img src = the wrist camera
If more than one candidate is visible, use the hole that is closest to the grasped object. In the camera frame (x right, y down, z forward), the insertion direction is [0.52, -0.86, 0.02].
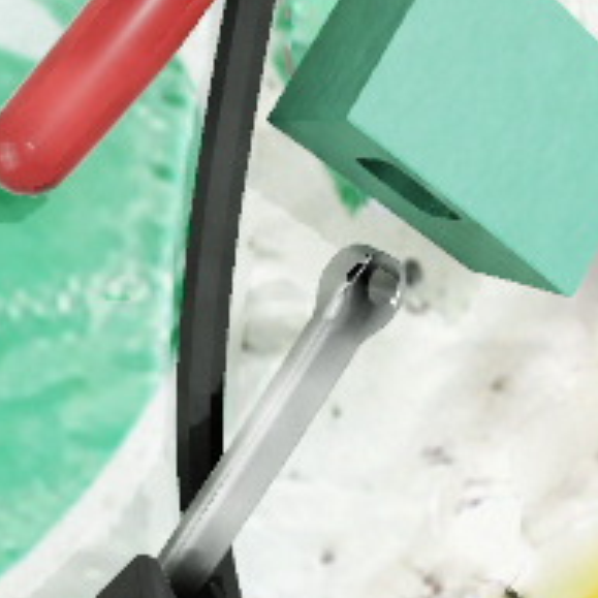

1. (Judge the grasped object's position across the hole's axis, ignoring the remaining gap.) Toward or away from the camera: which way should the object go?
Away from the camera
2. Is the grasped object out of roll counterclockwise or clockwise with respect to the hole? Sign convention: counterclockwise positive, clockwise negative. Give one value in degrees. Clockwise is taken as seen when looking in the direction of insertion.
-12.6
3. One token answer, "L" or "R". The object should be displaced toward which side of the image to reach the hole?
L
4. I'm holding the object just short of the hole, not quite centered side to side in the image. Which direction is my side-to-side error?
Rightward.
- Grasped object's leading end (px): (384, 252)
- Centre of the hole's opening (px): (408, 189)
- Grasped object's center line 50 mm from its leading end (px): (222, 508)
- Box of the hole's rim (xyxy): [349, 157, 467, 222]
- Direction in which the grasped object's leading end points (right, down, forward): [0.53, -0.85, -0.02]
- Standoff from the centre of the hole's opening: 12.9 mm
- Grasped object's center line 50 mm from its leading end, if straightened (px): (226, 512)
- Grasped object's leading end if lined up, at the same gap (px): (371, 252)
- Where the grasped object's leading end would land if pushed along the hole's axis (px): (422, 185)
